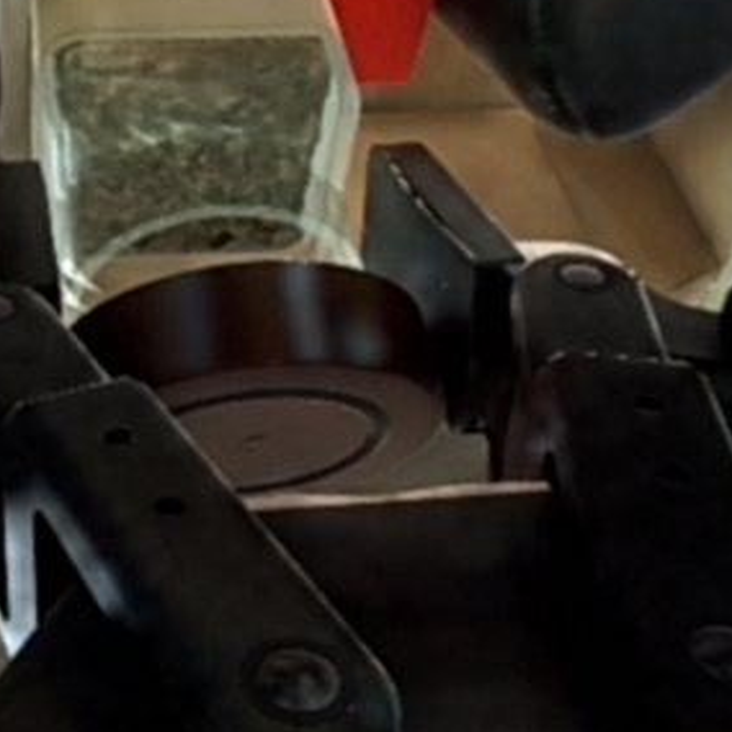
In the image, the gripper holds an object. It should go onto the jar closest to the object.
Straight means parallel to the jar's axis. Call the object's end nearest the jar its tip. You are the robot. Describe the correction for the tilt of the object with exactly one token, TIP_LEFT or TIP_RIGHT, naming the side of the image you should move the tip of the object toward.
TIP_LEFT

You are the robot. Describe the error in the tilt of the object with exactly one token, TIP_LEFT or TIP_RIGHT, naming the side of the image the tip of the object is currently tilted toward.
TIP_RIGHT

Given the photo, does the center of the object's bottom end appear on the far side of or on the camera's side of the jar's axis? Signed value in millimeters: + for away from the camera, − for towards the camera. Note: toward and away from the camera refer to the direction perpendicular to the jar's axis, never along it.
-2.7

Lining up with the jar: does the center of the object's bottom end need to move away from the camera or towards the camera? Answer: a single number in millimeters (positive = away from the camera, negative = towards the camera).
2.7

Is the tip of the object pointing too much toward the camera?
Yes

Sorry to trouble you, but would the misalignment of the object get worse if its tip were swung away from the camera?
No
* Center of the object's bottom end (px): (234,350)
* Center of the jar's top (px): (213,311)
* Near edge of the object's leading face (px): (216,262)
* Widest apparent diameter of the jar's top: 304 px
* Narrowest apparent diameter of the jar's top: 193 px
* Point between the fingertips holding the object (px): (198,207)
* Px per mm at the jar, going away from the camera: 5.0
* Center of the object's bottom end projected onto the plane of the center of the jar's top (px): (223,295)
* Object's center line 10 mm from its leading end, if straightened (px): (247,419)
